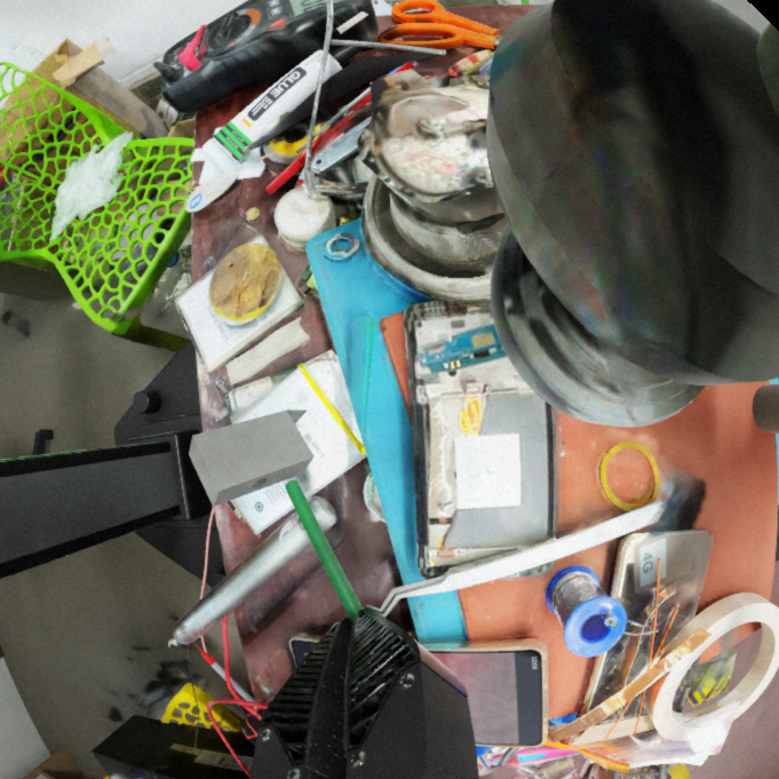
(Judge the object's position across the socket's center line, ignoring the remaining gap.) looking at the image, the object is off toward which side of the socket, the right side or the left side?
the right side

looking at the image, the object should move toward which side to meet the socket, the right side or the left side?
the left side

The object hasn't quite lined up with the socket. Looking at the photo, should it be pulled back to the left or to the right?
It should be pulled back to the left.

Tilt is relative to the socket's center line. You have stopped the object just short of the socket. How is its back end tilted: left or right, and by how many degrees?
Left, 4°

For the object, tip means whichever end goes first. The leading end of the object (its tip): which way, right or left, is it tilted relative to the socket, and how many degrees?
Right, 4°

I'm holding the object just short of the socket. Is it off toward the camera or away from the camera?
It's off toward the camera.

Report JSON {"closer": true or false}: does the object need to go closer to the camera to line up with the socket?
{"closer": false}

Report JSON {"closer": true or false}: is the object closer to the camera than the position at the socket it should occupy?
{"closer": true}

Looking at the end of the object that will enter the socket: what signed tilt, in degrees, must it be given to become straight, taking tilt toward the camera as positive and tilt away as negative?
10°

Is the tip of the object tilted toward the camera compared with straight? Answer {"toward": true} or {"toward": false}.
{"toward": false}

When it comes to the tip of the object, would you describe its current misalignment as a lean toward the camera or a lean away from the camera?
Away
